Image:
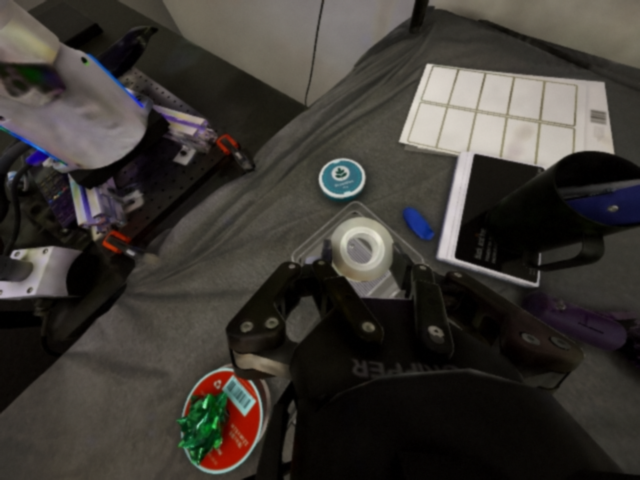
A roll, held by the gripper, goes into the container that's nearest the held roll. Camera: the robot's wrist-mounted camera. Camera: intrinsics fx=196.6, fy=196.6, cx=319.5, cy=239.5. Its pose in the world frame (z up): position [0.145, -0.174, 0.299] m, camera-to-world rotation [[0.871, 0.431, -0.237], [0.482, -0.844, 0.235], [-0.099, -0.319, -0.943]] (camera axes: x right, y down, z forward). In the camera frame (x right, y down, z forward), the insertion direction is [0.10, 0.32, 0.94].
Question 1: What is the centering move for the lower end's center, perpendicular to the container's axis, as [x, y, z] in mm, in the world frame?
[0.2, -1.9, 0.0]

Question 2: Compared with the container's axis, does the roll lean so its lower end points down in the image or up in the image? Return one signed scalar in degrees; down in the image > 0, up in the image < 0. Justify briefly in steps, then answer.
Lower end at (357, 251)
10 mm back along its center line: (360, 249)
If it were straight, that would be at (358, 248)
The difference has a component of 1.1 px down in the image
At about 1.11 px/mm, that's 1.1 / 1.11 = 1.0 mm
Its top leans asin(1.0 / 10) = 6° that way, so its lower end points up in the image
Final answer: -6

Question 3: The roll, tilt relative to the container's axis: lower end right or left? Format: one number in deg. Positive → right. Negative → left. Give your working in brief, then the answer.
Lower end at (357, 251)
10 mm back along its center line: (360, 249)
If it were straight, that would be at (358, 248)
The difference has a component of 1.0 px right
At about 1.17 px/mm, that's 1.0 / 1.17 = 0.9 mm
Its top leans asin(0.9 / 10) = 5° that way, so its lower end points left
Final answer: -5

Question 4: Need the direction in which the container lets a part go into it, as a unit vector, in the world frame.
[0.00, 0.00, -1.00]

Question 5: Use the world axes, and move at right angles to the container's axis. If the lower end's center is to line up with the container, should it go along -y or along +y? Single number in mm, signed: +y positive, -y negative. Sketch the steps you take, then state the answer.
Move right ≈ -0.7 mm, along [0.88, 0.48, 0.00]
Move down in the image ≈ 1.8 mm, along [0.48, -0.88, 0.00]
y: -0.7 × 0.48 + 1.8 × -0.88 = -1.9 mm
Final answer: -1.9

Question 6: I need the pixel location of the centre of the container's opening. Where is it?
(355, 259)

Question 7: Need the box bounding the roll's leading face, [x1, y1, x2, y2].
[328, 223, 387, 281]

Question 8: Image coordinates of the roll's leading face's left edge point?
(328, 252)

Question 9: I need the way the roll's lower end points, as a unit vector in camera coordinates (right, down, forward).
[0.01, 0.22, 0.98]

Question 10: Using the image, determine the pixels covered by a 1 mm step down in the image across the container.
1.0

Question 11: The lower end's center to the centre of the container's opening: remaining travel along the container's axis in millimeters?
Unclear from nearly end-on: about 12 to 33 mm. A look from the side would settle it.

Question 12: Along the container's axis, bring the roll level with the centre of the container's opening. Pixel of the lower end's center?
(356, 257)
